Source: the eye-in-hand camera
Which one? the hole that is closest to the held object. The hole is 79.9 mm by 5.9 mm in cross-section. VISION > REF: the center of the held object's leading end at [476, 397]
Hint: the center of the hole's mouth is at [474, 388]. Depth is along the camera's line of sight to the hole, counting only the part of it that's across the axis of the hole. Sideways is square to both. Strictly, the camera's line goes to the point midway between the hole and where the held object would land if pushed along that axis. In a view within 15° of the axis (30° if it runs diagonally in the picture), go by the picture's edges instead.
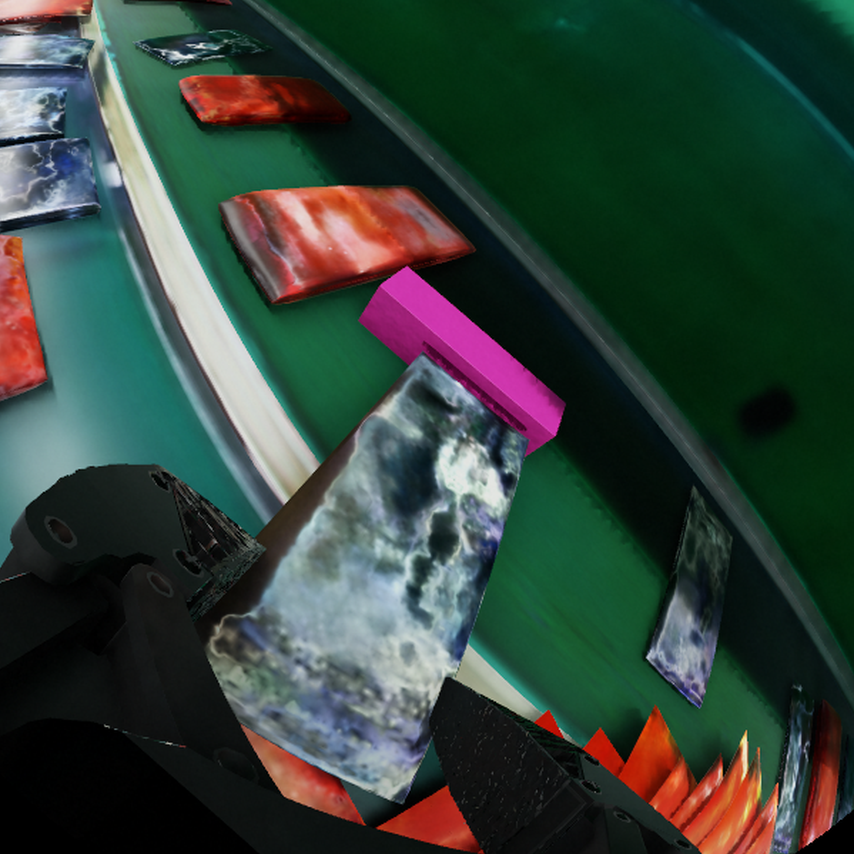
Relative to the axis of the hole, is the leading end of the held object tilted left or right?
Left

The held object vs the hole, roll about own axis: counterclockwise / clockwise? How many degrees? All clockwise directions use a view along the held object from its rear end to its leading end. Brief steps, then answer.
Across its leading end, its midline runs from [422, 352] to [528, 440]
Matched to the hole, that would run from [422, 351] to [527, 440]
So it's rolled about 0°
Answer: 0°

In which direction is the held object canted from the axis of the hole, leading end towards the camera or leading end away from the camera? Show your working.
If it were straight, the held object would be seen about 42° from end-on
It's seen about 33° from end-on
Its rear end leans 42 - 33 = 9° towards the camera, so its leading end points away from the camera
Answer: Away

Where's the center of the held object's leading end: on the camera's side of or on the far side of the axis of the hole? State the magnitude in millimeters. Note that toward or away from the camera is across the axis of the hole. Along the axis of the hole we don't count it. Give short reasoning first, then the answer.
Leading end at [476, 397], hole at [474, 388]
Gap along the axis ≈ 8.6 mm
Pushed straight in, it lands at [481, 389]
Its miss has a component of 2.8 px towards the camera
Scale that way ≈ 1.32 px/mm
Offset = 2.8 / 1.32 = 2.1 mm
Answer: 2.1 mm to the camera's side
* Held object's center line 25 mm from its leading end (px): [464, 421]
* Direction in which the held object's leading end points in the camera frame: [0.30, -0.34, 0.89]
